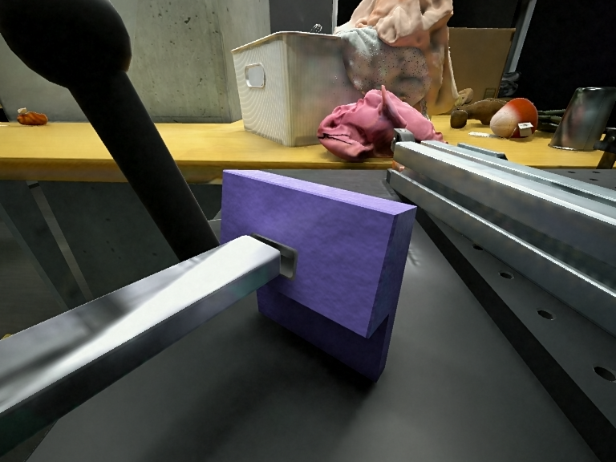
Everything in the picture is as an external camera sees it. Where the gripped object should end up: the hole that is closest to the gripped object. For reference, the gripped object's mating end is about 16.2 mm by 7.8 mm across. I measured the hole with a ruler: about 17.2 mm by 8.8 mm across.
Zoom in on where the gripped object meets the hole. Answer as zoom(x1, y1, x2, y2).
zoom(40, 100, 370, 430)
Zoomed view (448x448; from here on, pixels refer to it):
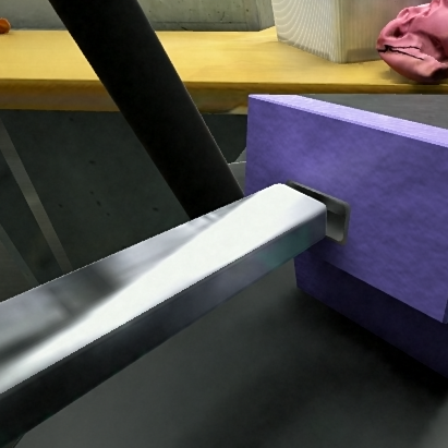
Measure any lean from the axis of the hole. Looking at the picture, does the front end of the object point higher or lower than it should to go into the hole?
higher
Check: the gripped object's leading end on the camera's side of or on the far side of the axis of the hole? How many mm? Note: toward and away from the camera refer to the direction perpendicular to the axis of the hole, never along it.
2 mm to the far side
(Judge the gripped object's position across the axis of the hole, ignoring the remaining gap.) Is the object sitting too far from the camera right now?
Yes
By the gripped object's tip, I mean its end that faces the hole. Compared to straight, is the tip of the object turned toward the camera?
Yes
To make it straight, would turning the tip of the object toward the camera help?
No
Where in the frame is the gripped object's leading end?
[304, 206]
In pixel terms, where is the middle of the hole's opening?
[314, 211]
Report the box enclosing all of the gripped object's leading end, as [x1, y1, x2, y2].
[279, 181, 331, 233]
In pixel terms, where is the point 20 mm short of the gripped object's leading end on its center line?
[228, 246]
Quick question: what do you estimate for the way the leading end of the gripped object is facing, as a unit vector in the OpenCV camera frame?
[0.58, -0.31, 0.76]
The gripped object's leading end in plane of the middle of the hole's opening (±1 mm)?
yes
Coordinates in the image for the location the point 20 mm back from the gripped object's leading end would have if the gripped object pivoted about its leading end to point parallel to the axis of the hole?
[226, 232]
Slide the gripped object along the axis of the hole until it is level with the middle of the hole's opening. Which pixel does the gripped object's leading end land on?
[307, 205]
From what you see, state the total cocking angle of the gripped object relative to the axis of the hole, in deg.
8
